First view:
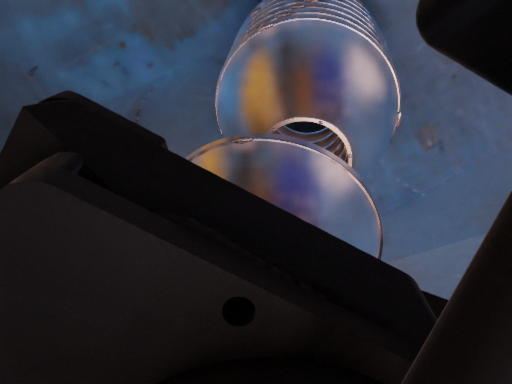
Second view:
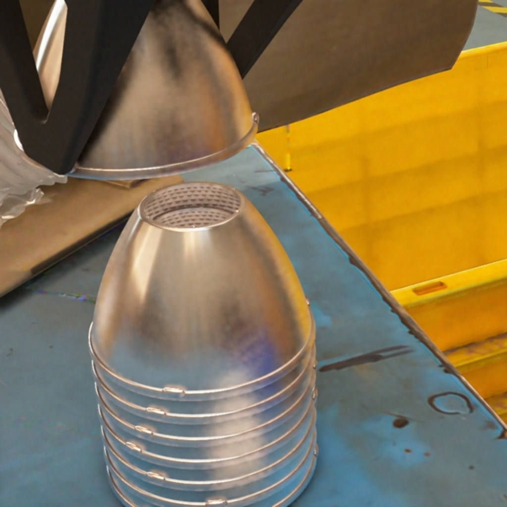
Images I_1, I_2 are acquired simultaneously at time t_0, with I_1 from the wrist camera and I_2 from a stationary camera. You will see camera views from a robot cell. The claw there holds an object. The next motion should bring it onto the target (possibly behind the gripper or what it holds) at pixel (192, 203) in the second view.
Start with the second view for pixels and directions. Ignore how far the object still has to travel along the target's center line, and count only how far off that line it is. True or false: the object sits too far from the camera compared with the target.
True
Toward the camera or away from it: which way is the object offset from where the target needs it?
Away
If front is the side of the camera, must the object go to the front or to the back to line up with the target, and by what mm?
To the front, 14.0 mm.
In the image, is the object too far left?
Yes
